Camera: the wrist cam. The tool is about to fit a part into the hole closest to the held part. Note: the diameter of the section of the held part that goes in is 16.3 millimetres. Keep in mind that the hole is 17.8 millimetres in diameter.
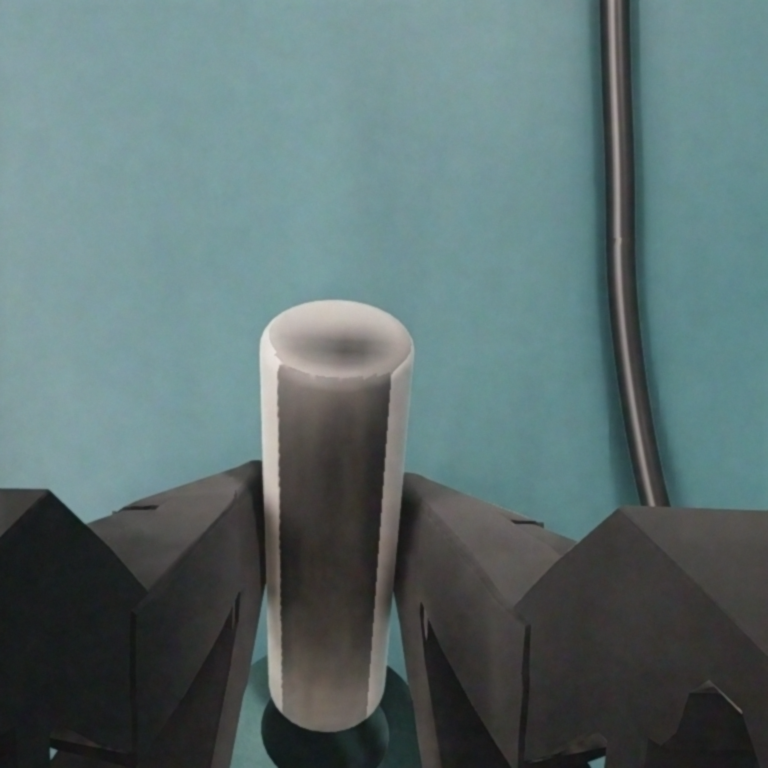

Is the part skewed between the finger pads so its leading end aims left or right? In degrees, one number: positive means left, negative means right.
0

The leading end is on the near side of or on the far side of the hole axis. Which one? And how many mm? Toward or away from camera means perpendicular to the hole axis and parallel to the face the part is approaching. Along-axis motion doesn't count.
4.4 mm to the far side

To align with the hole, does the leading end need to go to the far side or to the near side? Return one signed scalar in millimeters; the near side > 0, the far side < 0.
4.4

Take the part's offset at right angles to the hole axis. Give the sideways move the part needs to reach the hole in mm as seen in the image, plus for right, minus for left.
+1.0 mm

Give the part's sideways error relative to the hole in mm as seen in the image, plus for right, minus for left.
-1.0 mm

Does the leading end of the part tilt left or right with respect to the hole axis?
Right

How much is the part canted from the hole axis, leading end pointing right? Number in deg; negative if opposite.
6
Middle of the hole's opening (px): (325, 728)
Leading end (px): (326, 687)
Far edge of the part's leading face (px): (336, 642)
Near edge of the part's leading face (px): (316, 737)
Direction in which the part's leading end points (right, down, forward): [-0.06, 0.82, 0.58]
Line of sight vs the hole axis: 34°
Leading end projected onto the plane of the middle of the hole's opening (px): (324, 700)
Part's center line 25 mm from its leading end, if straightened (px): (352, 564)
